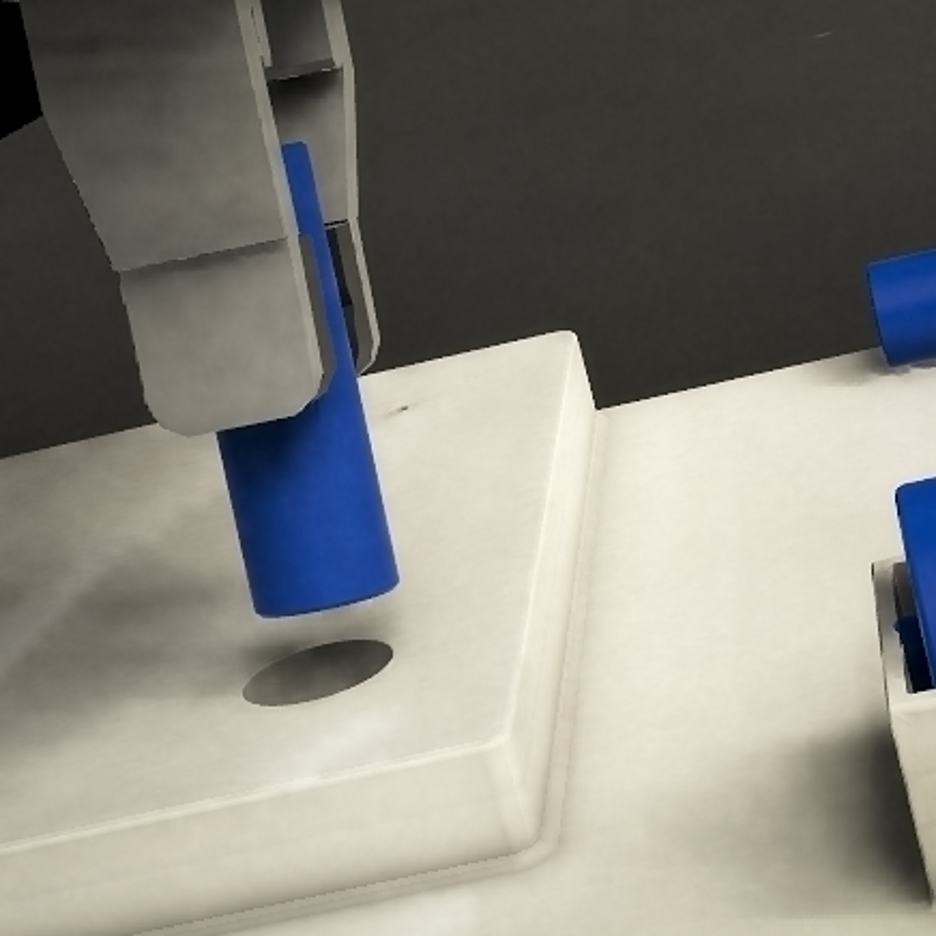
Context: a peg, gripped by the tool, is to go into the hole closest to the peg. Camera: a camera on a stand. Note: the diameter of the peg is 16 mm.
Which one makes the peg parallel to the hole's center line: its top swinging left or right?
Left
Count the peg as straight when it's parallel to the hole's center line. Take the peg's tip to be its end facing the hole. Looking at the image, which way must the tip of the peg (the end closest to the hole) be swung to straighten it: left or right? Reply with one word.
right
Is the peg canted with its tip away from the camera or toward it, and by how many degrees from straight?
Tip toward the camera, 11°
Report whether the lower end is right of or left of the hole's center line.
Right
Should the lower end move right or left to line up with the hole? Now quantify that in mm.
Left, 3.3 mm
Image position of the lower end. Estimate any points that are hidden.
(328, 600)
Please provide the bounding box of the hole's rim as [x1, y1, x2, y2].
[243, 638, 392, 704]
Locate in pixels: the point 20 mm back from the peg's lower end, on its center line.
(289, 420)
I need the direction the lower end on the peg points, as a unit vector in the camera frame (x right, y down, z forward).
[0.20, 0.98, 0.09]
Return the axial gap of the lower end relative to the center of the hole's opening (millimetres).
7.6 mm
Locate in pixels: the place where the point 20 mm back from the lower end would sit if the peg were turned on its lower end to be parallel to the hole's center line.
(279, 429)
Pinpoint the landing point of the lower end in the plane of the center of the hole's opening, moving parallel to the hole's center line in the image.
(346, 664)
